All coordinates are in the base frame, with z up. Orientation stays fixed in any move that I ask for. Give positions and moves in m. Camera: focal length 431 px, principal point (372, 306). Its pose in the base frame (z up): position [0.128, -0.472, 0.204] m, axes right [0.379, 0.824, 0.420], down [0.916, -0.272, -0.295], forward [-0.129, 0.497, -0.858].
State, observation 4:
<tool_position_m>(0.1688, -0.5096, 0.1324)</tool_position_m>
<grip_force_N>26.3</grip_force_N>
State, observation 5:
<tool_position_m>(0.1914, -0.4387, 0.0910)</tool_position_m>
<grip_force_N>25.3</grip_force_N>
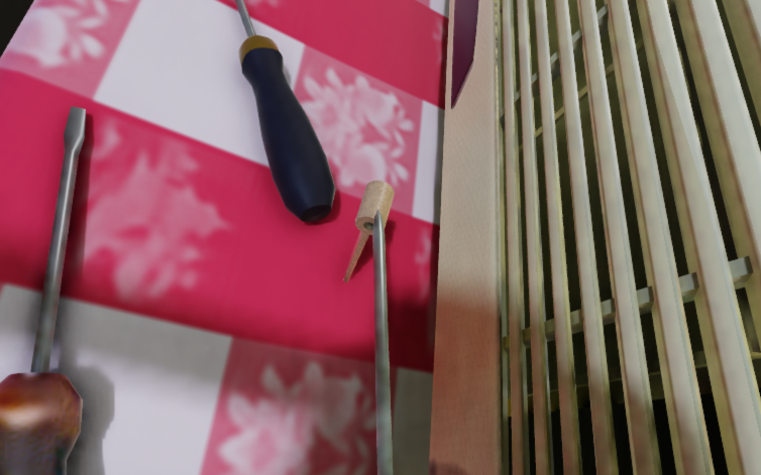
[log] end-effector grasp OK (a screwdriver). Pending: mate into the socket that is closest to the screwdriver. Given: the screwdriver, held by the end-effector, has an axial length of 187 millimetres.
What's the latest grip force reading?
25.3 N
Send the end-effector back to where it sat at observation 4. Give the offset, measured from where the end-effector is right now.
(-0.0226, -0.0709, 0.0414)
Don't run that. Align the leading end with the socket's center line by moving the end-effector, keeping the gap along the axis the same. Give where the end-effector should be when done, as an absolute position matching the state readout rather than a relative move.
(0.1927, -0.4371, 0.0783)
